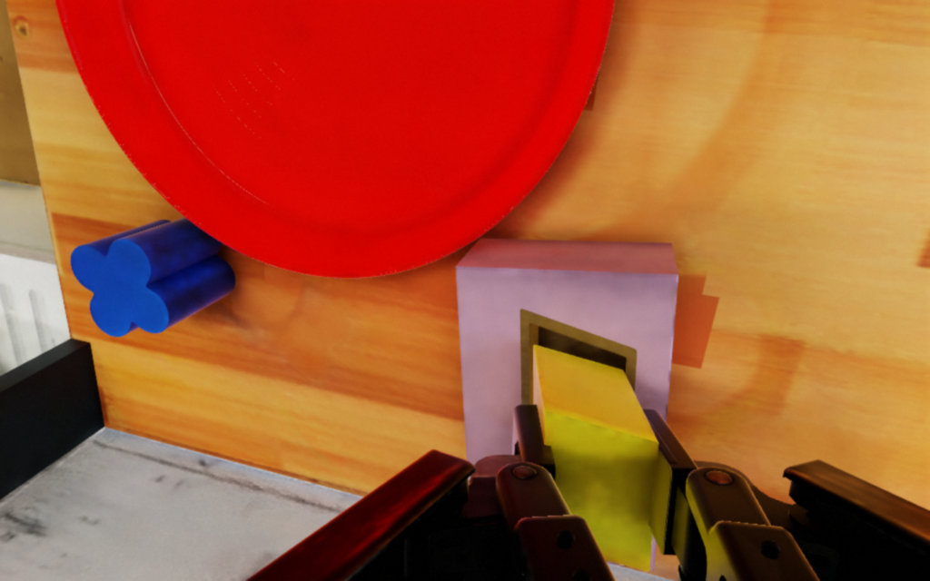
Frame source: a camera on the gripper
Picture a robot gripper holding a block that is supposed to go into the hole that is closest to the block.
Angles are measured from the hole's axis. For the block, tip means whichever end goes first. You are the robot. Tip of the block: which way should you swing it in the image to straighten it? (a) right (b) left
a
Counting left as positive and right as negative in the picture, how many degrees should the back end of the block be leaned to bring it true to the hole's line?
12°
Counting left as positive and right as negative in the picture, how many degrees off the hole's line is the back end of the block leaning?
-12°
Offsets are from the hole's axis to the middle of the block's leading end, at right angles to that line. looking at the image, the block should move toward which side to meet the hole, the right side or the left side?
the left side
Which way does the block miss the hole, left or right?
right
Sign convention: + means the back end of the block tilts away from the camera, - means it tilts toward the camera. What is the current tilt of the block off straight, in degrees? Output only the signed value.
-4
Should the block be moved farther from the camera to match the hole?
No
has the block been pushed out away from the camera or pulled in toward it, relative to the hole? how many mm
pushed out away from the camera, 2.8 mm
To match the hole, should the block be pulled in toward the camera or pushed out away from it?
Pulled in
